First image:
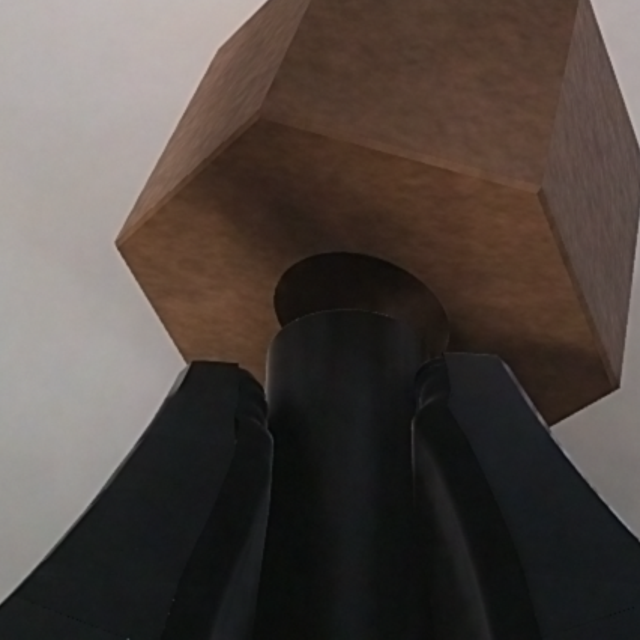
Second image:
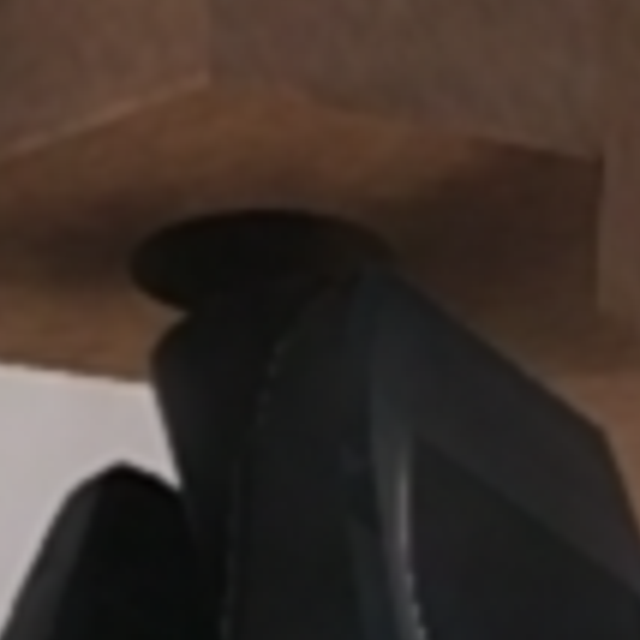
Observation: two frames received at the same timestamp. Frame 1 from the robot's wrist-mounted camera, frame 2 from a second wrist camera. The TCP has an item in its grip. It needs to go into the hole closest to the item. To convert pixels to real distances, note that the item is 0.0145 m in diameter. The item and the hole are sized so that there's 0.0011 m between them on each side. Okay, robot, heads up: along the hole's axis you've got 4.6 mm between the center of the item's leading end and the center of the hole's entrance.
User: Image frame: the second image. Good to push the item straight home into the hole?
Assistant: Not yet. Tilt the item's rear end 14.8 degrees left and 3.9 degrees away from the camera, pivoting on its leading end. Then slide it straight in.
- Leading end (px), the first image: (348, 354)
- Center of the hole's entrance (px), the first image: (360, 318)
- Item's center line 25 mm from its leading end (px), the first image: (344, 632)
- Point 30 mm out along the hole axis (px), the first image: (268, 607)
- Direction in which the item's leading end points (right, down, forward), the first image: [0.01, -0.70, 0.71]
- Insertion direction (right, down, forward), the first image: [0.24, -0.59, 0.77]
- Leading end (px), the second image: (262, 336)
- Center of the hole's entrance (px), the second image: (263, 267)
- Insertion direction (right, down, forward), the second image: [-0.04, -0.88, 0.47]
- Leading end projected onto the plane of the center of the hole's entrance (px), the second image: (261, 267)
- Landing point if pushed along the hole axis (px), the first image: (360, 317)
